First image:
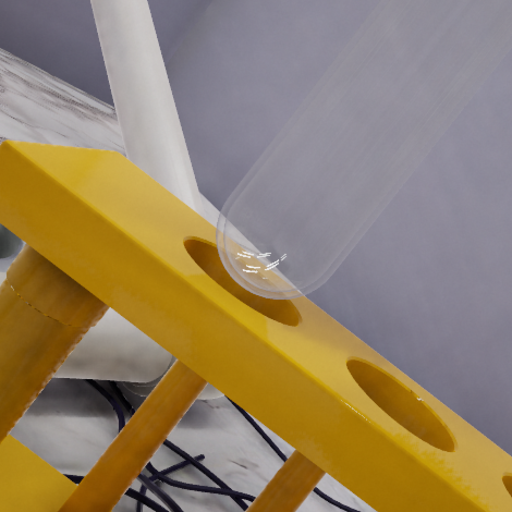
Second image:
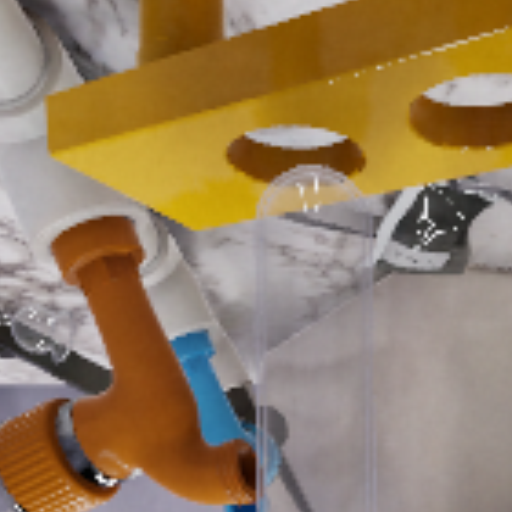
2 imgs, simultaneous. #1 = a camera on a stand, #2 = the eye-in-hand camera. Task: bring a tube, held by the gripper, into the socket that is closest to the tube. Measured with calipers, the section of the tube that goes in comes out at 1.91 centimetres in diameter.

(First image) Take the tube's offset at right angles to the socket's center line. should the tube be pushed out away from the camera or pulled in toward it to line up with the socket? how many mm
pushed out away from the camera, 4.3 mm
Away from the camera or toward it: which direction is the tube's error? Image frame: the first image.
Toward the camera.
